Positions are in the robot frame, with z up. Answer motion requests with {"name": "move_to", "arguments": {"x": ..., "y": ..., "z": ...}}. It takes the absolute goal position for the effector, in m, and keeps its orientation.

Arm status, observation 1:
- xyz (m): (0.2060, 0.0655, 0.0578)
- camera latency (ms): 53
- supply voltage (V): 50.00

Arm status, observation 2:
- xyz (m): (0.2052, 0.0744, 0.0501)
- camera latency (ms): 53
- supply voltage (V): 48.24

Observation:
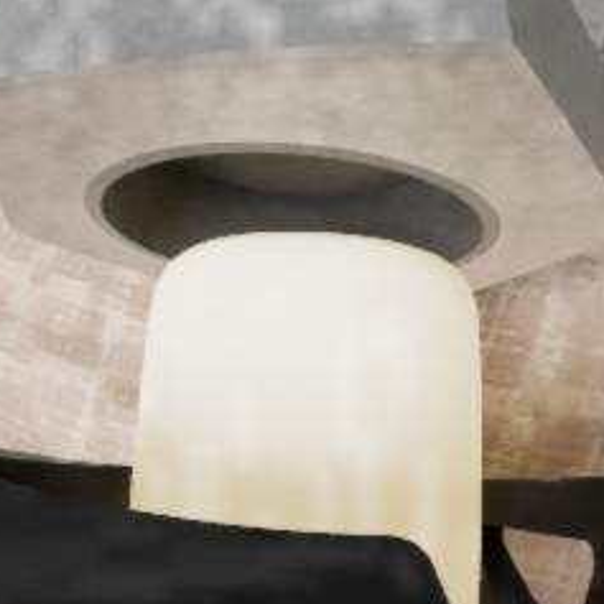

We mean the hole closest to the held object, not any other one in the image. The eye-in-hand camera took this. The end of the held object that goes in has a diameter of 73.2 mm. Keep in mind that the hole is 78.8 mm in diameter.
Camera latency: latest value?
53 ms
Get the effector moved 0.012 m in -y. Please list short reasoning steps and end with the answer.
Now at (0.2052, 0.0744, 0.0501)
Move by (0.0000, -0.0120, 0.0000)
x: 0.2052 + 0.0000 = 0.2052
y: 0.0744 - 0.0120 = 0.0624
z: 0.0501 + 0.0000 = 0.0501
Answer: {"name": "move_to", "arguments": {"x": 0.2052, "y": 0.0624, "z": 0.0501}}
